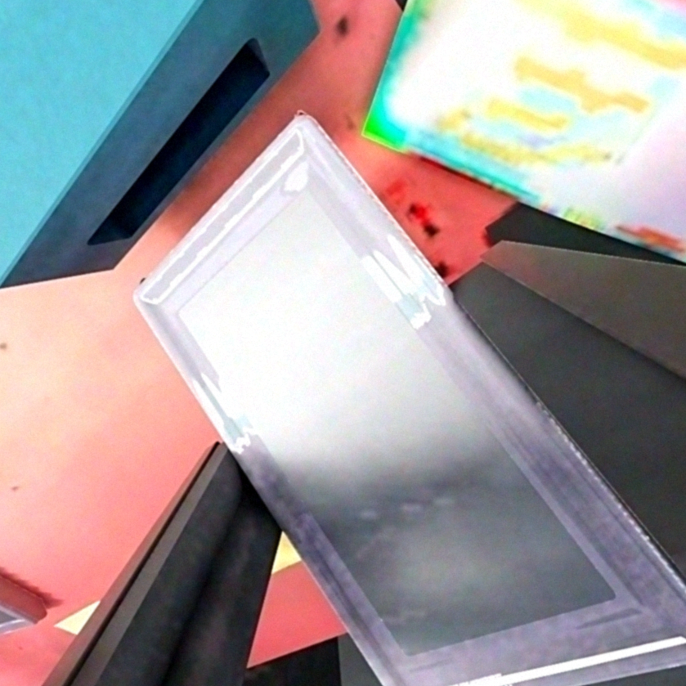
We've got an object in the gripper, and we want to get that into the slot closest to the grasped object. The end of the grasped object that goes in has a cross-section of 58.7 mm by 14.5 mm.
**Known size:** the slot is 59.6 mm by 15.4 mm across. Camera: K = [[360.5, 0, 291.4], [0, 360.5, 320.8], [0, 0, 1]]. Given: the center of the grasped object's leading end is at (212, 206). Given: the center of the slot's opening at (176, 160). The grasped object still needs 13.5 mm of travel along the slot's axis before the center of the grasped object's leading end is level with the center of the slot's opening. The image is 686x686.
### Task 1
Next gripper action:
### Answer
Swing the object's tail end 4 degrees to the right and 10 degrees further from the camera, pivoting on its leading end. Then push it straight in.
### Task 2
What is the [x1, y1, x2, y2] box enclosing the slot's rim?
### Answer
[87, 40, 269, 243]
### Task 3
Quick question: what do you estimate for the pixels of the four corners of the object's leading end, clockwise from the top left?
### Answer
(296, 106), (304, 116), (150, 280), (136, 280)
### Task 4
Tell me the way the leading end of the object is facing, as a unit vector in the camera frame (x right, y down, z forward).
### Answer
[-0.58, -0.81, 0.13]
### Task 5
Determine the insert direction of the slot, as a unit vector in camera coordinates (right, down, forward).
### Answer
[-0.63, -0.77, -0.04]
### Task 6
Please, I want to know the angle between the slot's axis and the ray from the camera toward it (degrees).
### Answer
64
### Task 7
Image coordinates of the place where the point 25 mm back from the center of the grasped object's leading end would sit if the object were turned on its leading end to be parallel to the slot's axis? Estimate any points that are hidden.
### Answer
(279, 289)
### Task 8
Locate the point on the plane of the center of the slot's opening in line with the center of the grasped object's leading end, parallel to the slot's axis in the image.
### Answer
(174, 161)
